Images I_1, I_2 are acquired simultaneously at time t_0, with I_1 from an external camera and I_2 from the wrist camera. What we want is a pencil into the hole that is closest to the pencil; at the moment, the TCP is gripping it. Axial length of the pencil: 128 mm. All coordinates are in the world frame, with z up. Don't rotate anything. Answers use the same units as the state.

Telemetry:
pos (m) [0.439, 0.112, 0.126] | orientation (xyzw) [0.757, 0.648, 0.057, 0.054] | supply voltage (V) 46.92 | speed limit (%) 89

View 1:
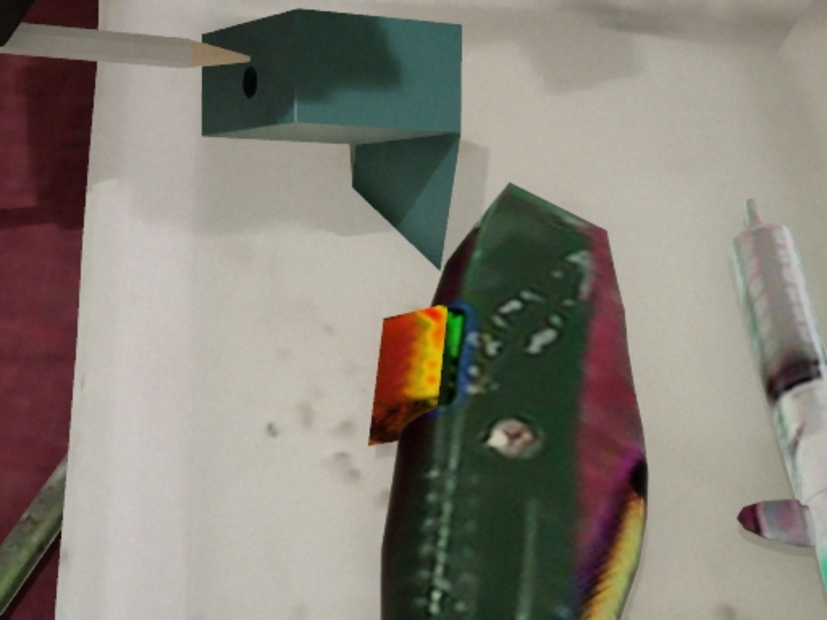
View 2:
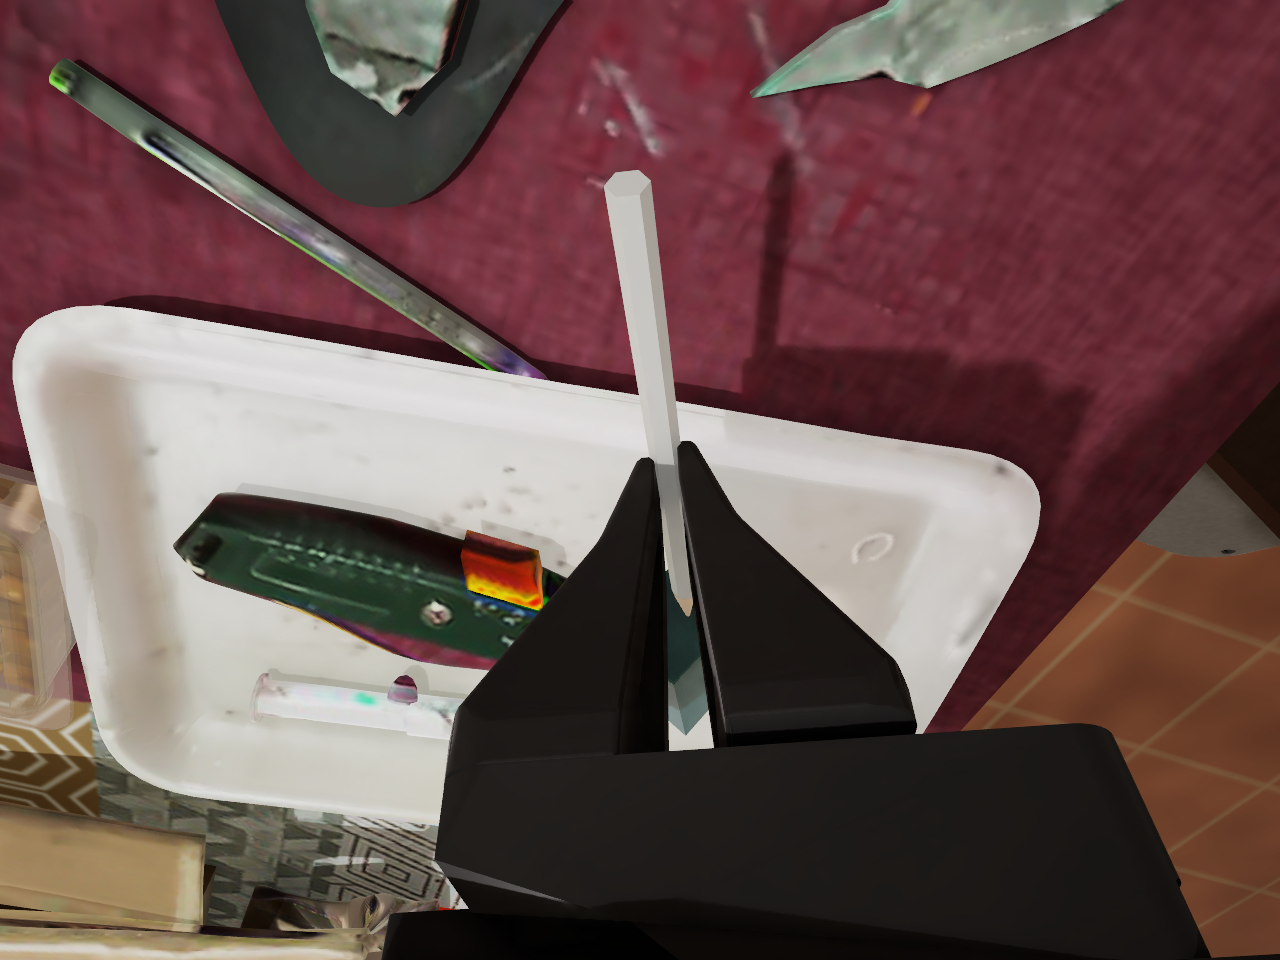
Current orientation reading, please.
[0.757, 0.648, 0.057, 0.054]
